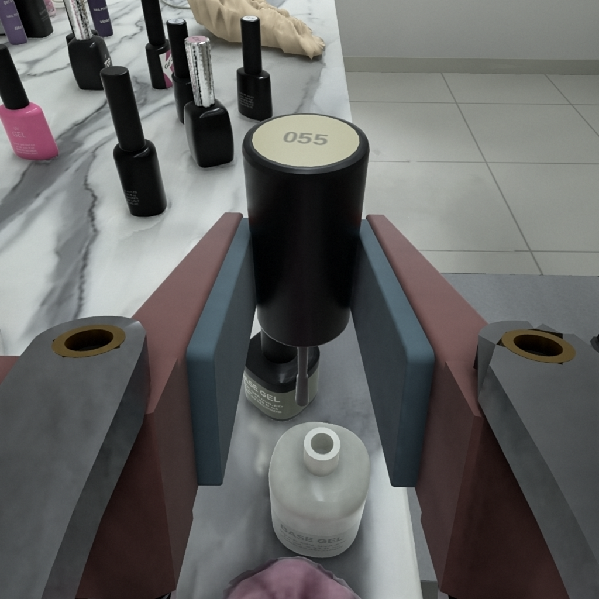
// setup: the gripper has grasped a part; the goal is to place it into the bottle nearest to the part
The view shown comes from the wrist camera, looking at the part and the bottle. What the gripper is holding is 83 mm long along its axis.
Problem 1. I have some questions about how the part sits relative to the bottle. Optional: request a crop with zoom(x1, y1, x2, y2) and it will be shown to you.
zoom(200, 310, 370, 480)
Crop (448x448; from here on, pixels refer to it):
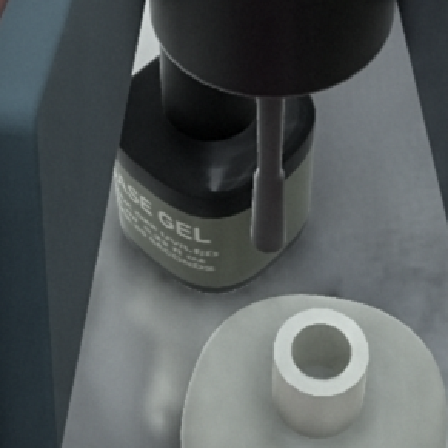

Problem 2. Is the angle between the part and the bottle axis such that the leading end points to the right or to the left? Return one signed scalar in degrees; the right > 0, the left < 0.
0.3

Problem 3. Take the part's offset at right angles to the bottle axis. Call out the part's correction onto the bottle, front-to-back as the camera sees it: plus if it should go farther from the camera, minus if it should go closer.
-5.7 mm

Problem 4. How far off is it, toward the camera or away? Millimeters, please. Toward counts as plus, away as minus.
-5.7 mm

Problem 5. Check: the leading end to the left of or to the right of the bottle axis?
Left
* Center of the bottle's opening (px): (321, 351)
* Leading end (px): (268, 238)
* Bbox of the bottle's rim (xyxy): [290, 323, 351, 379]
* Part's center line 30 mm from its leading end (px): (271, 64)
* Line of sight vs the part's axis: 32.7 degrees
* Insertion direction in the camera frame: [-0.01, 0.70, 0.71]
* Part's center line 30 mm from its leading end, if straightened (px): (272, 64)
